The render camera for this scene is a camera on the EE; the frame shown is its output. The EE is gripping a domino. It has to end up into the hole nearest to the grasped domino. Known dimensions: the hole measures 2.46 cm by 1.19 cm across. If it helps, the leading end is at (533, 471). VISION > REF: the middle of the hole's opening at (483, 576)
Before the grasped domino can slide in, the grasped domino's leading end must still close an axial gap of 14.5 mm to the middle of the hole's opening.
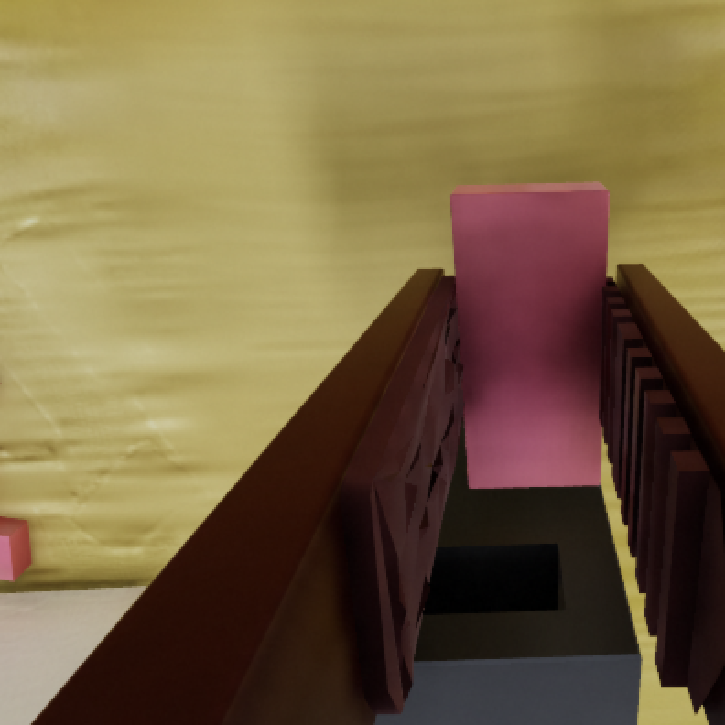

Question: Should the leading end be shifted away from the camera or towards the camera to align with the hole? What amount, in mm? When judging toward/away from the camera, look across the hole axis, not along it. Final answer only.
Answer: Towards, 5.8 mm
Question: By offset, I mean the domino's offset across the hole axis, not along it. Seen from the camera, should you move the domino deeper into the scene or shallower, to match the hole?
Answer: Shallower
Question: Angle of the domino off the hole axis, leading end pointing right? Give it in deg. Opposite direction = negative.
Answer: 0.0
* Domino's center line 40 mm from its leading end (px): (529, 226)
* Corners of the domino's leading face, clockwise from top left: (472, 457), (593, 454), (600, 486), (468, 490)
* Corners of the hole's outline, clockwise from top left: (411, 548), (558, 543), (565, 610), (396, 615)
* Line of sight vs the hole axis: 41.4°
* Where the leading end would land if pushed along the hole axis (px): (534, 543)
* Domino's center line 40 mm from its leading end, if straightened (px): (529, 225)
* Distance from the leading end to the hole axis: 10.3 mm
